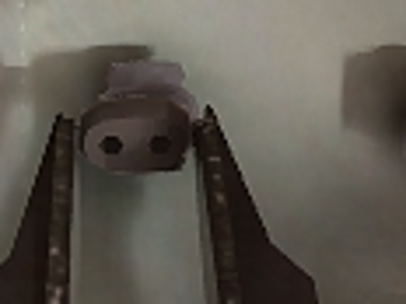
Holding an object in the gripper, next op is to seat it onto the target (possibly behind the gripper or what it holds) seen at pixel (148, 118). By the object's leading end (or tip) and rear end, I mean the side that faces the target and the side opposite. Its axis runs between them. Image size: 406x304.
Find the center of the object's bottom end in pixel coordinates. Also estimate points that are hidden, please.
(134, 122)

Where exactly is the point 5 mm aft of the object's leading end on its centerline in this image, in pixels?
(135, 137)

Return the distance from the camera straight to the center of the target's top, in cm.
13.6 cm

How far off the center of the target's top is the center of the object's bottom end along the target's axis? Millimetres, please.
Unclear from nearly end-on: probably 4 to 19 mm. A look from the side would settle it.

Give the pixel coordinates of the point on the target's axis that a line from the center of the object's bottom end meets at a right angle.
(149, 122)

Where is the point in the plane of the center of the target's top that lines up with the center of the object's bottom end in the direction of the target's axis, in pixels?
(133, 117)

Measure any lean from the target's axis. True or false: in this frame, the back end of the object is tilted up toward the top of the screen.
False

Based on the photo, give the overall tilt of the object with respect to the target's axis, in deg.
27
